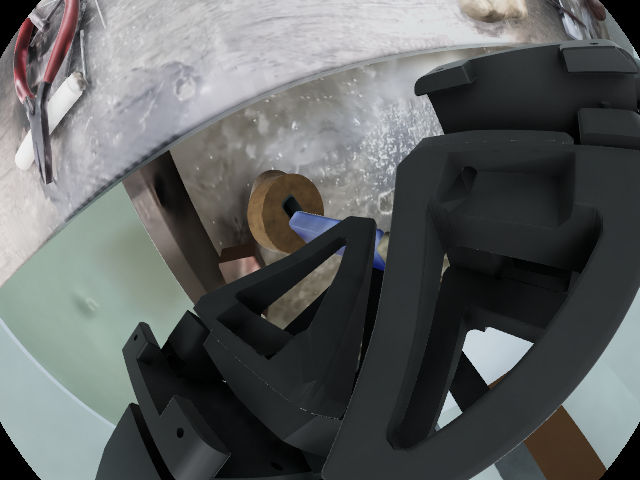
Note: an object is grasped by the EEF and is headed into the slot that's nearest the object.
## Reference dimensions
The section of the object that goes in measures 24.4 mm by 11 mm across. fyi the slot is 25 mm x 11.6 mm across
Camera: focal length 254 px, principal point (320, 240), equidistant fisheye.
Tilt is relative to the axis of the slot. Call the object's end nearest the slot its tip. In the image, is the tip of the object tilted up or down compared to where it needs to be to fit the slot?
up
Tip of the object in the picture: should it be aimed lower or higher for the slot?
lower
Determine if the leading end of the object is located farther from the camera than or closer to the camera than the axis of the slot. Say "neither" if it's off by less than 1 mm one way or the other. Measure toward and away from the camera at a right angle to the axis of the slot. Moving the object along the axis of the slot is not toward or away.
closer
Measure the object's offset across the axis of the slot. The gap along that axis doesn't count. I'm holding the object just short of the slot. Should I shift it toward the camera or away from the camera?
I should shift it away from the camera.
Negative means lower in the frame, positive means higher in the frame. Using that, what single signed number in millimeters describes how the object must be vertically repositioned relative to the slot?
+8.9 mm
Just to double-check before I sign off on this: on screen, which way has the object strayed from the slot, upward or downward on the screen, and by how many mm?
Downward, 8.9 mm
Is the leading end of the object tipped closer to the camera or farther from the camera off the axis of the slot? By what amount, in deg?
farther, 0.9°
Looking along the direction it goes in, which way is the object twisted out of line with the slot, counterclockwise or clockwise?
It's twisted 10.8° counterclockwise out of line.
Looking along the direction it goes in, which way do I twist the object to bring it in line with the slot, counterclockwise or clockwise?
Twist it 10.8° clockwise.
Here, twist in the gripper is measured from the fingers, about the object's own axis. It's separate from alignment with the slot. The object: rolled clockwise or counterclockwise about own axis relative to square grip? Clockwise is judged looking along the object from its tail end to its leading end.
counterclockwise
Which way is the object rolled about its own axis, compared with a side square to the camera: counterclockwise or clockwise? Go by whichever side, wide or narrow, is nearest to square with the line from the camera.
clockwise
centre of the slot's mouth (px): (296, 213)
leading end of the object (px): (302, 227)
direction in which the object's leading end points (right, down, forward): [-0.68, -0.22, 0.69]
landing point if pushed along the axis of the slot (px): (282, 226)
